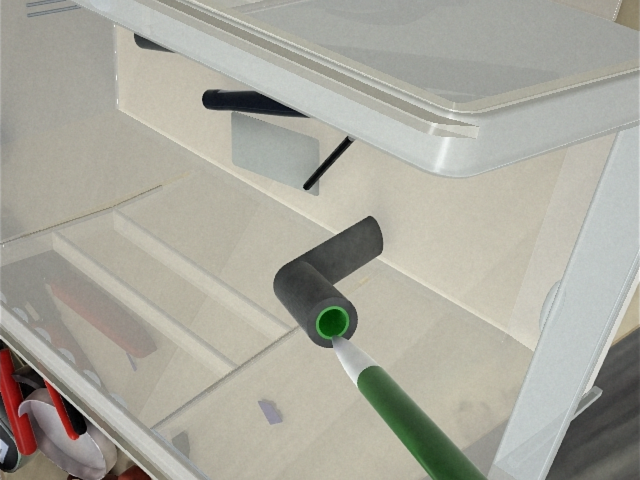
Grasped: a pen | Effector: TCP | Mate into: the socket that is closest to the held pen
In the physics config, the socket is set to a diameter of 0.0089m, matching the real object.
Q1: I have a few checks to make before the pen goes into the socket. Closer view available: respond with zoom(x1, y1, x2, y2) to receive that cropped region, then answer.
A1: zoom(280, 280, 390, 390)
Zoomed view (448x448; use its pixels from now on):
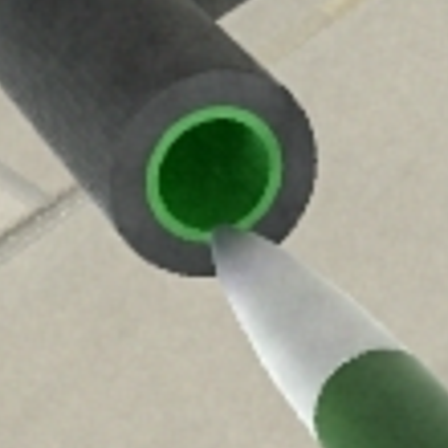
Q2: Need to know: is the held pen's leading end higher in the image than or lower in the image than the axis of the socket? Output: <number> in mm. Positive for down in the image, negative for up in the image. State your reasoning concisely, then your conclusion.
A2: Leading end at (218, 231), socket at (214, 174)
Gap along the axis ≈ 2.6 mm
Pushed straight in, it lands at (206, 218)
Its miss has a component of 43.0 px down in the image
Scale that way ≈ 12.48 px/mm
Offset = 43.0 / 12.48 = 3.4 mm
Final answer: 3.4
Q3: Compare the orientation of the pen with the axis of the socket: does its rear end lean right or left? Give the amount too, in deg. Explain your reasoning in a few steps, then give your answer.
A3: Leading end at (218, 231)
30 mm back along its center line: (364, 397)
If it were straight, that would be at (366, 398)
The difference has a component of 2.2 px left
At about 14.4 px/mm, that's 2.2 / 14.4 = 0.2 mm
Its rear end leans asin(0.2 / 30) = 0° that way
Final answer: 0°
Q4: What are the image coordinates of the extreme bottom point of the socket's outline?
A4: (214, 230)
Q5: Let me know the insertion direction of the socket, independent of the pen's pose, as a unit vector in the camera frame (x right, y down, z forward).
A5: [-0.31, -0.25, 0.92]
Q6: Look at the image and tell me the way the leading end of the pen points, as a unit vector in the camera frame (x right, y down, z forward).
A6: [-0.30, -0.24, 0.92]
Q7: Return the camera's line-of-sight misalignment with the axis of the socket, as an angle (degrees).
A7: 28°
